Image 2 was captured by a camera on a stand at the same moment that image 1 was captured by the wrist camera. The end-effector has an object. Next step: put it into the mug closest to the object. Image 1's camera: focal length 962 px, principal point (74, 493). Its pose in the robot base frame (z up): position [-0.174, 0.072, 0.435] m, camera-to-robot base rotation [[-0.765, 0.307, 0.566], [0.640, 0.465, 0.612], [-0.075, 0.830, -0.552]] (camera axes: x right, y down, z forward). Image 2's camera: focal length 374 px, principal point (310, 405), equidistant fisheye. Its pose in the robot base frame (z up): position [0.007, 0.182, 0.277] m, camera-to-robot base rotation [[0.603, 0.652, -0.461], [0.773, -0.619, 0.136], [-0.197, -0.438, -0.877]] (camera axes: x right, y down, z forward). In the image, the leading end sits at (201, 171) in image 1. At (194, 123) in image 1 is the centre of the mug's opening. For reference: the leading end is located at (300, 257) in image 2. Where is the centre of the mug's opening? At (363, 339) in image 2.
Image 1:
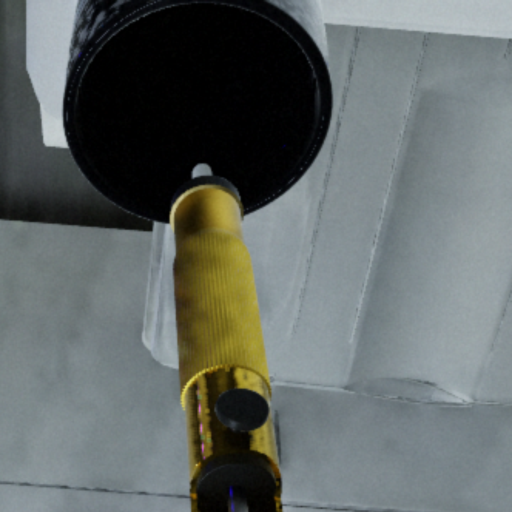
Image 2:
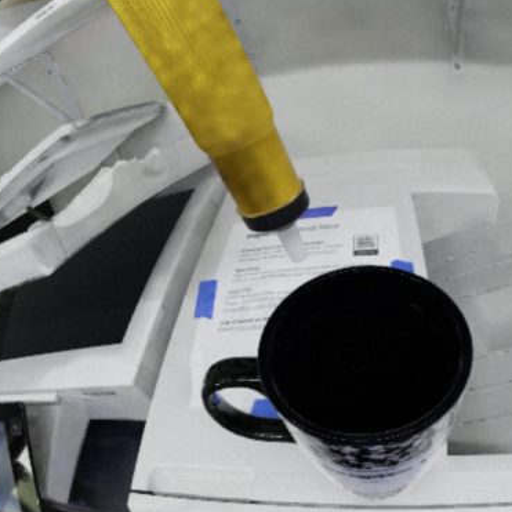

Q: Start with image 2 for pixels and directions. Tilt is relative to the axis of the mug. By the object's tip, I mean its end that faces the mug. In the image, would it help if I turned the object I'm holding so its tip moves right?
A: No

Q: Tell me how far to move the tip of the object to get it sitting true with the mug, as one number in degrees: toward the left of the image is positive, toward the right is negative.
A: 7°

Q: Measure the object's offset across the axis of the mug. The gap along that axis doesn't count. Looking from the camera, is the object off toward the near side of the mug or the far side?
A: Far side

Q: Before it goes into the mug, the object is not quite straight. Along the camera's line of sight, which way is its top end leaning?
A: Away from the camera

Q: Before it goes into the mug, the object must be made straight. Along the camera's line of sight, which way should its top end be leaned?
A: Toward the camera

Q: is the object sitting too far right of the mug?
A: no

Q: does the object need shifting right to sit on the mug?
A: yes
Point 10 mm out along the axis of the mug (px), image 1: (194, 142)
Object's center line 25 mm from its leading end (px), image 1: (207, 220)
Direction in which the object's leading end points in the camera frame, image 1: [0.03, -0.75, 0.66]
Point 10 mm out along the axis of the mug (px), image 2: (360, 323)
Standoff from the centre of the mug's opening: 44.4 mm
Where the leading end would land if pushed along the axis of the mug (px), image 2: (324, 340)
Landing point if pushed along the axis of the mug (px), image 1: (202, 80)
